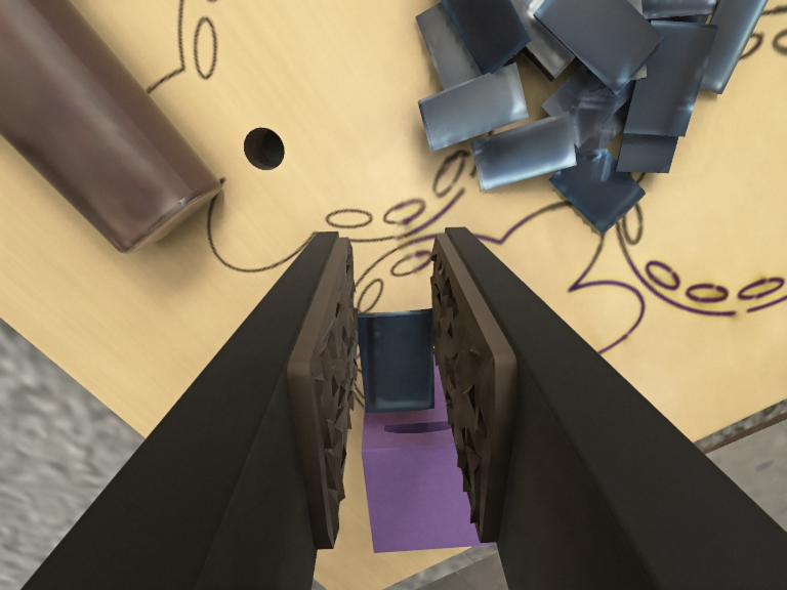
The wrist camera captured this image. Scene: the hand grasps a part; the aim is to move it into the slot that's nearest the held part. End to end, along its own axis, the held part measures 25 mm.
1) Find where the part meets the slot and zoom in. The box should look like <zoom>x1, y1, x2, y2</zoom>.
<zoom>240, 260, 490, 510</zoom>
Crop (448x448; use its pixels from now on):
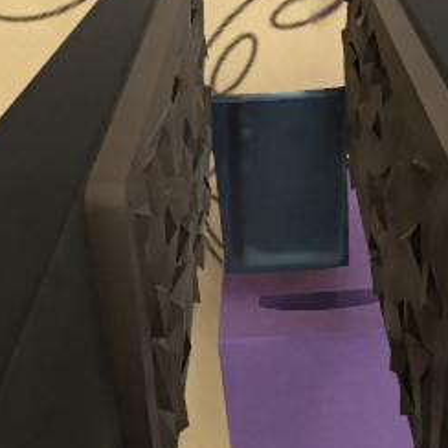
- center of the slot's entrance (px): (325, 300)
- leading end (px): (287, 268)
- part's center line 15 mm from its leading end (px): (281, 166)
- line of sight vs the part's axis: 51°
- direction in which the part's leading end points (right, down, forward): [0.06, 0.92, 0.40]
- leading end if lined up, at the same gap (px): (322, 248)
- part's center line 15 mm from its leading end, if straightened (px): (280, 166)
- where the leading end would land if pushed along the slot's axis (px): (291, 321)
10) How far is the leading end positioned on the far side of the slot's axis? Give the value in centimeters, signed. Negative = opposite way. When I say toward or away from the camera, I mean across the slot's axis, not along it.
-0.37
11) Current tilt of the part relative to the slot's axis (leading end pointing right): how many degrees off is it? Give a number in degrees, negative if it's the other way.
0
